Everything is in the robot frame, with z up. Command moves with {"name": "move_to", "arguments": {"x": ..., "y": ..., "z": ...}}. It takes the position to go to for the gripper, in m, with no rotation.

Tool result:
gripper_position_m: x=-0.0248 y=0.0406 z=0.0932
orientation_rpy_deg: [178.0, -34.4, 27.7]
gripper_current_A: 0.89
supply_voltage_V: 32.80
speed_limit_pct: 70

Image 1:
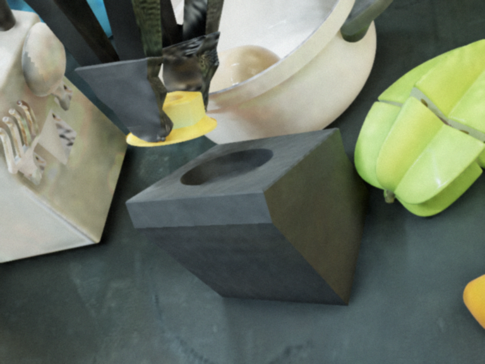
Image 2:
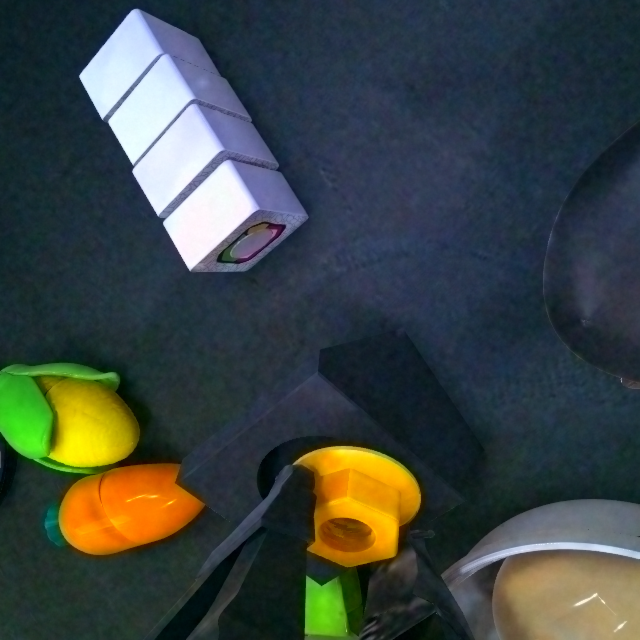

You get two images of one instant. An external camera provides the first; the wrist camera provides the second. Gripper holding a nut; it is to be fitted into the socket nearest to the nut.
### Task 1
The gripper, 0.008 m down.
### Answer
{"name": "move_to", "arguments": {"x": -0.0248, "y": 0.0406, "z": 0.0852}}
